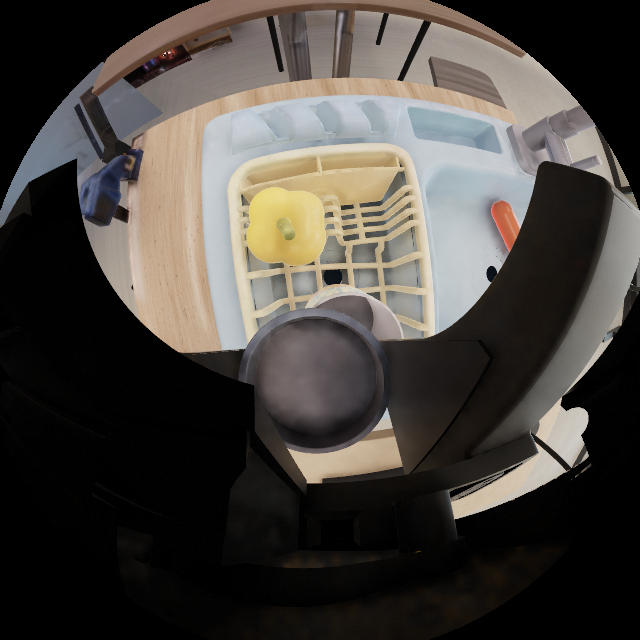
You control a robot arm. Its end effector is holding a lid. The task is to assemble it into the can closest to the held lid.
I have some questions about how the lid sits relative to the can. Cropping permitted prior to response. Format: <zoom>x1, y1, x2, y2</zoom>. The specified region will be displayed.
<zoom>140, 220, 430, 510</zoom>
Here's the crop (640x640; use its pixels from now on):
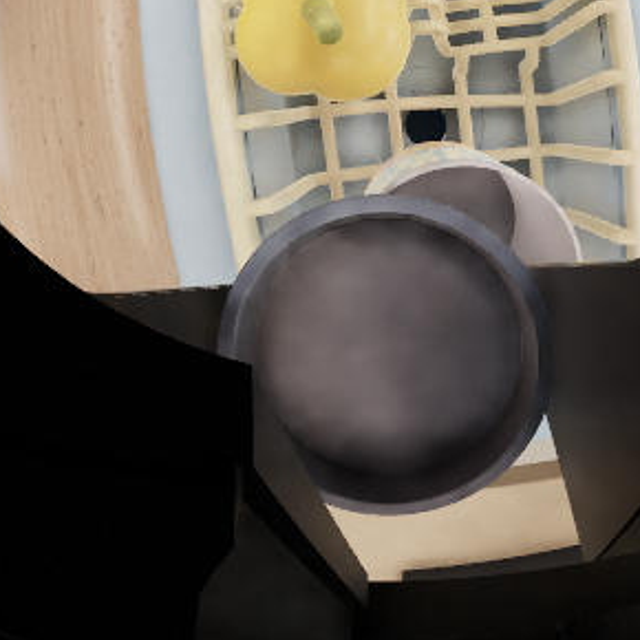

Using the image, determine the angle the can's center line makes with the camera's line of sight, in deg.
21

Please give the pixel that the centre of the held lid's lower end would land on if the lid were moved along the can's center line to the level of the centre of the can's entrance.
[388, 315]

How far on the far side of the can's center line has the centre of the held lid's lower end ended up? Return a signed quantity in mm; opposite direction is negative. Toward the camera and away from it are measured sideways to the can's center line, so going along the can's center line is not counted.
5

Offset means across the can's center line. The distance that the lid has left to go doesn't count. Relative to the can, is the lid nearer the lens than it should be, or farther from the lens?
Farther

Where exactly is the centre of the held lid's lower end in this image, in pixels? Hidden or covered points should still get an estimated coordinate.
[386, 354]

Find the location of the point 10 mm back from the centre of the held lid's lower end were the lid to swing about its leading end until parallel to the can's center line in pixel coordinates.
[385, 377]

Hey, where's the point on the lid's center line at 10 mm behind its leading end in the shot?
[383, 368]

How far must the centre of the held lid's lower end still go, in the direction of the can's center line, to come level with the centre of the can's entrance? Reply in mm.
21 mm

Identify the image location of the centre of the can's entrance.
[463, 287]

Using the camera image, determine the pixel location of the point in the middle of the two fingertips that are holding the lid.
[384, 291]

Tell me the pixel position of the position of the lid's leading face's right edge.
[525, 333]

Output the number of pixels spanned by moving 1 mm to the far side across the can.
3.8

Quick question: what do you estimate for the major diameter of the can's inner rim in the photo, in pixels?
239

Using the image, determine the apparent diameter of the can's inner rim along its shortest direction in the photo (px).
223

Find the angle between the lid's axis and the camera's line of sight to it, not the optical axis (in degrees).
17

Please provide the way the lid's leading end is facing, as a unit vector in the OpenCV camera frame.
[0.04, -0.02, 1.00]

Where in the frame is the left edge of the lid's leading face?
[254, 367]

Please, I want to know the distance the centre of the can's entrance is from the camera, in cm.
12.7 cm

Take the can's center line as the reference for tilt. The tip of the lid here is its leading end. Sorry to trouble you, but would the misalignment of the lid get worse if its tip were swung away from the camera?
Yes
